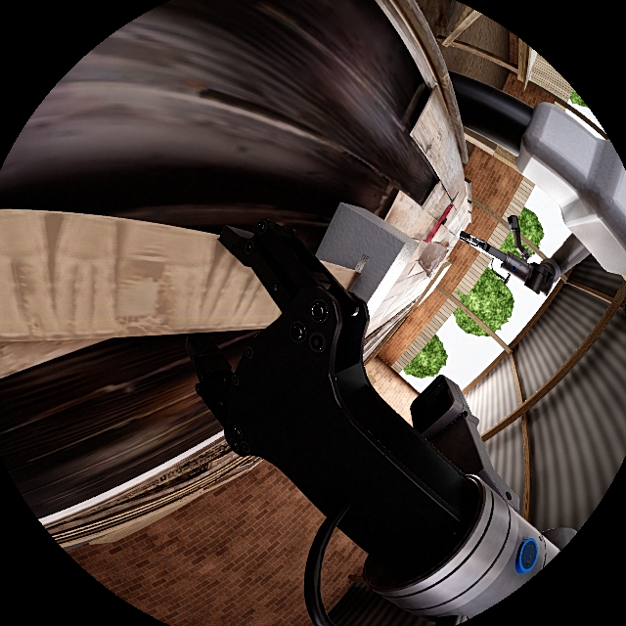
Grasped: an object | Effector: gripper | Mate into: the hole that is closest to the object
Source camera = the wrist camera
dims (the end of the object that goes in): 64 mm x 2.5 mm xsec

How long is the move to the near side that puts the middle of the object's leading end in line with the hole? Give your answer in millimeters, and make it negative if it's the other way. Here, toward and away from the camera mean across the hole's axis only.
6.9
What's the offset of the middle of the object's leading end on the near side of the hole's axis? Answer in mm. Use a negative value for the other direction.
-6.9
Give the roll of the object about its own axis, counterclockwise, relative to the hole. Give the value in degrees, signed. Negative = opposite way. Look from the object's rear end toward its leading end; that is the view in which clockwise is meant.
3
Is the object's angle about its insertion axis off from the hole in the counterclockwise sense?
Yes.
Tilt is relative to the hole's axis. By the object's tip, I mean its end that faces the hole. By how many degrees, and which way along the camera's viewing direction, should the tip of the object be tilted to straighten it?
4° toward the camera
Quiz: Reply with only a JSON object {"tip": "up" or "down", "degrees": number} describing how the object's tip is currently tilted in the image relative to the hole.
{"tip": "down", "degrees": 13}
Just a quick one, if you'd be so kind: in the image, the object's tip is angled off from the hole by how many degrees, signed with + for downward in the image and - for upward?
+13°
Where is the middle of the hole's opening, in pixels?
x=350, y=282
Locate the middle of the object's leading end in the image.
x=344, y=298
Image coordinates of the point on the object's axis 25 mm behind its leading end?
x=330, y=297
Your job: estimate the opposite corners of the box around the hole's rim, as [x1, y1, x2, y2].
[334, 253, 369, 309]
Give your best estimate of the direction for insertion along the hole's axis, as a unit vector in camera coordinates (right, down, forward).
[0.61, -0.24, 0.75]
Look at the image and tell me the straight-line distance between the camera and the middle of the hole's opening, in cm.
25.0 cm
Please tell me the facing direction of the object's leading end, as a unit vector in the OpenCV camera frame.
[0.61, -0.01, 0.79]
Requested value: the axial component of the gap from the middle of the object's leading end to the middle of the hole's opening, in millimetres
10.9
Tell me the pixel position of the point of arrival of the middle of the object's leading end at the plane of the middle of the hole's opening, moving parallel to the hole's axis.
x=349, y=296
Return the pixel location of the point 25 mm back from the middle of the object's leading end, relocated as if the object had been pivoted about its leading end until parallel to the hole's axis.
x=330, y=303
